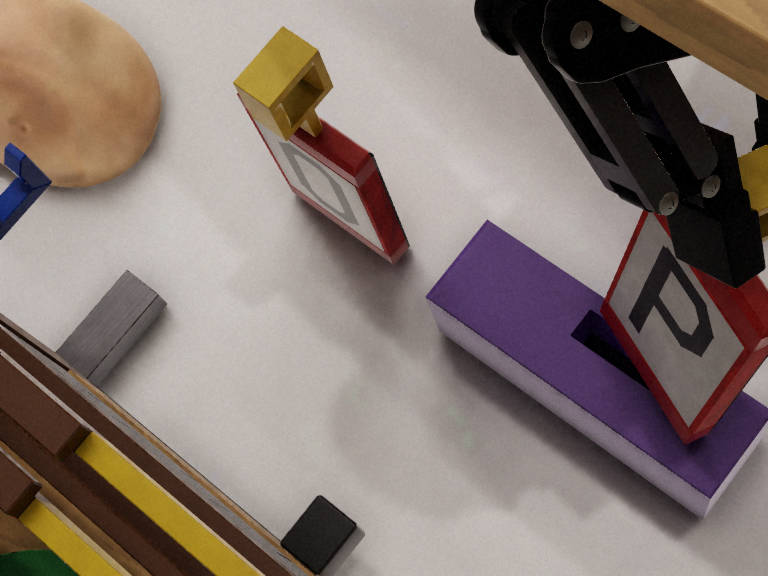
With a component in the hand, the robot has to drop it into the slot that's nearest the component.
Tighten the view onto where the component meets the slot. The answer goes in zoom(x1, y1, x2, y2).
zoom(368, 100, 768, 500)
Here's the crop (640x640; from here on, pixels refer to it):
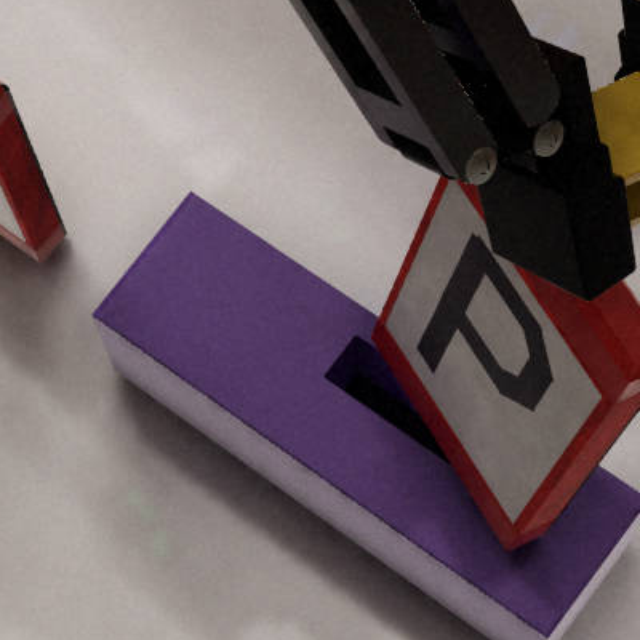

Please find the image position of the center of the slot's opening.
(446, 429)

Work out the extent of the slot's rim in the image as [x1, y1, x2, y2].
[323, 334, 575, 528]

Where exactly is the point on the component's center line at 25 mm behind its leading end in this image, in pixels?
(492, 370)

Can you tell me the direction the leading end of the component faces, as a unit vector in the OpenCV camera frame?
[-0.04, 0.44, 0.90]

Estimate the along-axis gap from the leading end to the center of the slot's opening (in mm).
3.4

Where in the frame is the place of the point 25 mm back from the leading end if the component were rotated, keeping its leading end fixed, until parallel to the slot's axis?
(460, 389)

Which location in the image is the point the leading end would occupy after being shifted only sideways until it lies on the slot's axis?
(447, 423)

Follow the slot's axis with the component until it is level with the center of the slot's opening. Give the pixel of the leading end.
(455, 439)

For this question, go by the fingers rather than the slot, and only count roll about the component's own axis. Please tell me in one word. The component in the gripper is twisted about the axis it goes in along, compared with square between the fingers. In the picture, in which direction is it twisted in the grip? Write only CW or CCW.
CW

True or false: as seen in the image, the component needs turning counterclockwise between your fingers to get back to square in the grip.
True

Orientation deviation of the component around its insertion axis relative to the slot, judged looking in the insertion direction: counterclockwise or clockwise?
clockwise

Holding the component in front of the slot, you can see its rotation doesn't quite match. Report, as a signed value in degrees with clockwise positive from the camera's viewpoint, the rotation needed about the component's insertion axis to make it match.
-24 degrees

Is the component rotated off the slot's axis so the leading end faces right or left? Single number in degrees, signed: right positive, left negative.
-10

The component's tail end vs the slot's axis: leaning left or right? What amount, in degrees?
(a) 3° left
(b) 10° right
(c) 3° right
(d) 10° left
b

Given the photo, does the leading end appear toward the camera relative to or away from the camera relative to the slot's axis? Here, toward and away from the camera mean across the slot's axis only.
toward

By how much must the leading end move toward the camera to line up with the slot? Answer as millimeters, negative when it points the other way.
-1.6

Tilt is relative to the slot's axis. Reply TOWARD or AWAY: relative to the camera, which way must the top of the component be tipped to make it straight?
TOWARD

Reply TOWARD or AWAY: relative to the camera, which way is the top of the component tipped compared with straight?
AWAY
